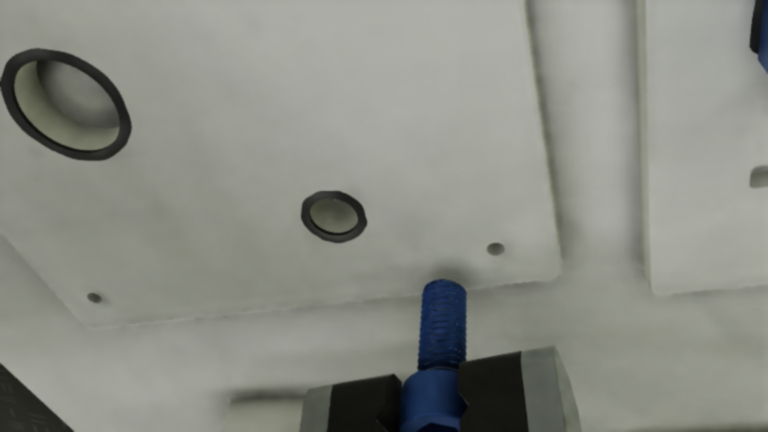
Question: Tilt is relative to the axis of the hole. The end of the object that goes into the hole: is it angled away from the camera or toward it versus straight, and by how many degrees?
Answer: Toward the camera, 4°

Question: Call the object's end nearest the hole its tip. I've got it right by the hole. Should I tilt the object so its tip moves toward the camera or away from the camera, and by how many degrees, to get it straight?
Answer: Tip away from the camera, 4°

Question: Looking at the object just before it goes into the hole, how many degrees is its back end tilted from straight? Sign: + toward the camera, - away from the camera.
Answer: -4°

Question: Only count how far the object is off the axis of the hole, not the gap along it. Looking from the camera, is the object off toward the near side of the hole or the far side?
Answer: Far side

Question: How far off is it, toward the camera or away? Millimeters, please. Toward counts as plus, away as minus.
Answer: -8 mm

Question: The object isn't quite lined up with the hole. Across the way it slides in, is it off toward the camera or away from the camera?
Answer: away

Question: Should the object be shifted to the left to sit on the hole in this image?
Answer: Yes

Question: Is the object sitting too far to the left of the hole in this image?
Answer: No

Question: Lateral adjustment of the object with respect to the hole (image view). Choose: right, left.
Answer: Left
